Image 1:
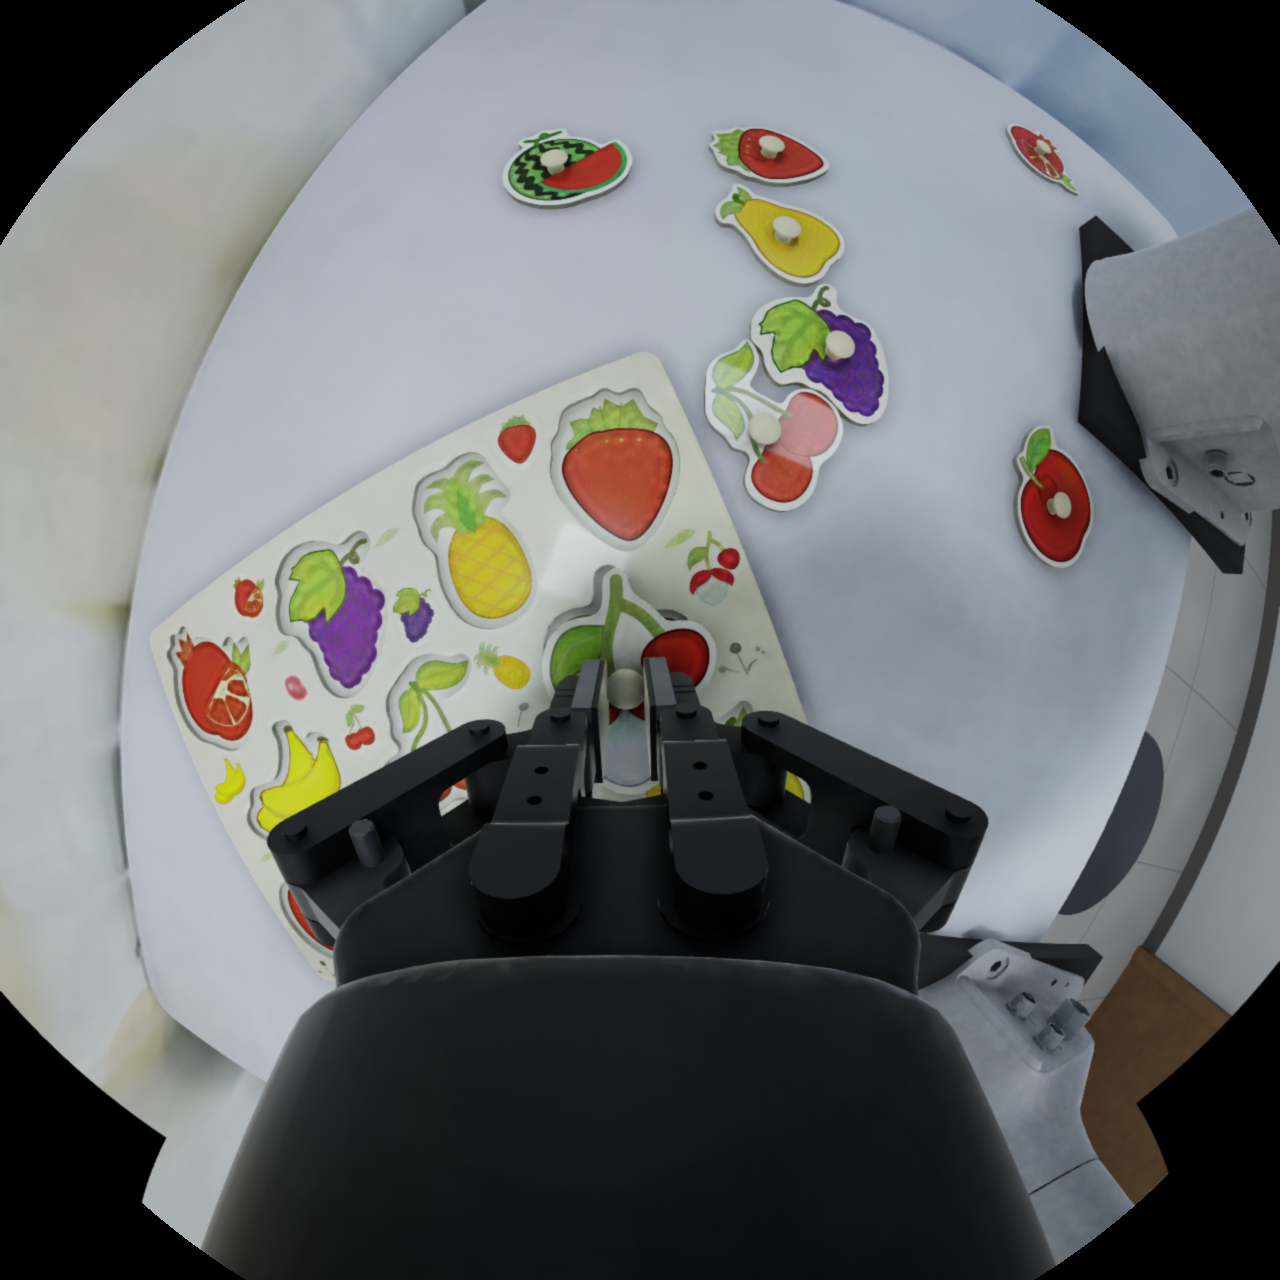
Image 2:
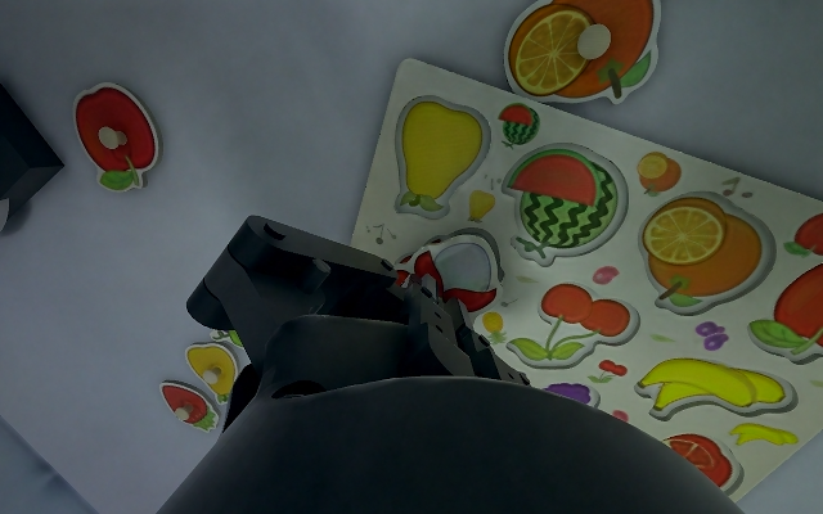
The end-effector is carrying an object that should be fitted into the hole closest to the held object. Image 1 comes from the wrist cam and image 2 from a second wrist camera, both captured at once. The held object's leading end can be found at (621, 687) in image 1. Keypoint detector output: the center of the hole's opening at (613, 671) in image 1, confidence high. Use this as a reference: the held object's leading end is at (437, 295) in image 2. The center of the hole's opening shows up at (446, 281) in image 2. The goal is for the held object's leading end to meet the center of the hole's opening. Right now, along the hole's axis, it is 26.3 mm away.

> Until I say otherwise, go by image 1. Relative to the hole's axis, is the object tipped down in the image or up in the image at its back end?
Down
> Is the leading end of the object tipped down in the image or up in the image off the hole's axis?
Up
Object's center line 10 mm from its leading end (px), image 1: (621, 697)
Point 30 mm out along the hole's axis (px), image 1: (609, 687)
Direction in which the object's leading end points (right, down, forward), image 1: [-0.02, -0.22, 0.98]
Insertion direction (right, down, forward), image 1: [-0.01, -0.11, 0.99]
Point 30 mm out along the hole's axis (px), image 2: (441, 304)
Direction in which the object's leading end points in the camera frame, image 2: [0.11, -0.27, 0.96]
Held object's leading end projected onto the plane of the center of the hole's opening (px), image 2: (442, 276)
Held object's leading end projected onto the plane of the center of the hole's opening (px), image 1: (623, 673)
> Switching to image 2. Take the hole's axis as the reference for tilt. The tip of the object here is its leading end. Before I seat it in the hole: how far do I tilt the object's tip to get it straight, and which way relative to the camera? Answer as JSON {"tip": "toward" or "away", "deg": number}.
{"tip": "toward", "deg": 5.6}
